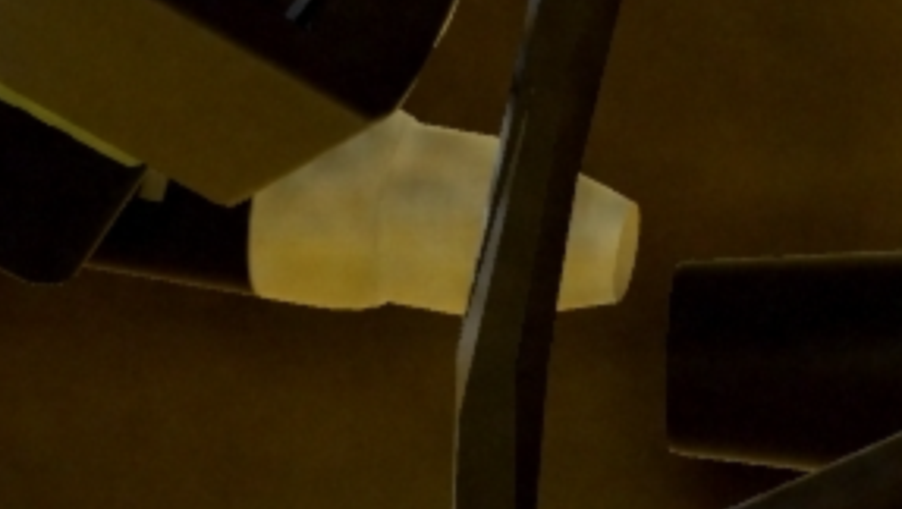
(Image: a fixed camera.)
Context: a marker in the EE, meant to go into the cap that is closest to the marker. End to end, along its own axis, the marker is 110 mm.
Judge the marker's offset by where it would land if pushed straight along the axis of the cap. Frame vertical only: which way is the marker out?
Toward the top
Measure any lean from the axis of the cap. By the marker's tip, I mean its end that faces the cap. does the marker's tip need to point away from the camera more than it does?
yes
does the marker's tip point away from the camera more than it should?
no
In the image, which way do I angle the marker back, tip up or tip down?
Tip up
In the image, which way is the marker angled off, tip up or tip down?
Tip down
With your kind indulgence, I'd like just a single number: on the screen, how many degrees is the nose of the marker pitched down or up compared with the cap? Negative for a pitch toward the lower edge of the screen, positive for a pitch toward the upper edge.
-7.9°
